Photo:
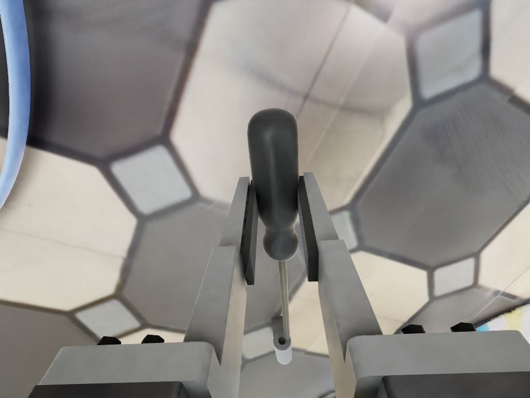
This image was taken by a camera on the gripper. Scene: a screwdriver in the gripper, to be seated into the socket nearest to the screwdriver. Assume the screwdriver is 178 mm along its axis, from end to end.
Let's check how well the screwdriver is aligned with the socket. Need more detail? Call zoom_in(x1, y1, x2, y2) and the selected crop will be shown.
zoom_in(230, 290, 330, 390)
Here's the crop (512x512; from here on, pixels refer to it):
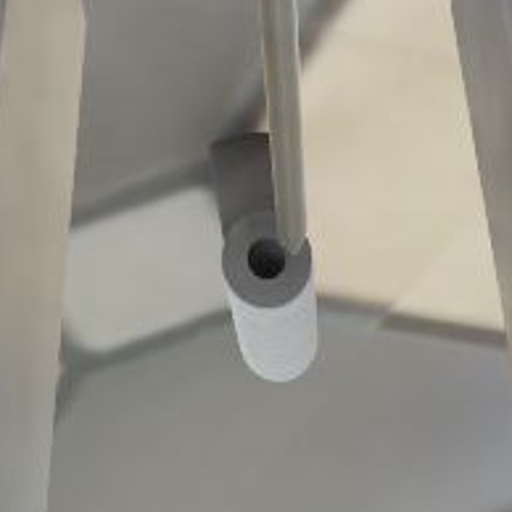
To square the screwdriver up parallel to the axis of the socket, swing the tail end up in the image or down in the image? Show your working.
Leading end at (294, 250)
50 mm back along its center line: (282, 79)
If it were straight, that would be at (283, 131)
The difference has a component of 52.4 px up in the image
At about 8.36 px/mm, that's 52.4 / 8.36 = 6.3 mm
Its tail end leans asin(6.3 / 50) = 7° that way, so its leading end points down in the image
So: Down
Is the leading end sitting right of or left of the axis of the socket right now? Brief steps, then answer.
Leading end at (294, 250), socket at (266, 258)
Gap along the axis ≈ 3.6 mm
Pushed straight in, it lands at (295, 257)
Its miss has a component of 28.4 px right
Scale that way ≈ 6.77 px/mm
Offset = 28.4 / 6.77 = 4.2 mm
So: Right
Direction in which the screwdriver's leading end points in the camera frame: [0.08, 0.74, 0.66]
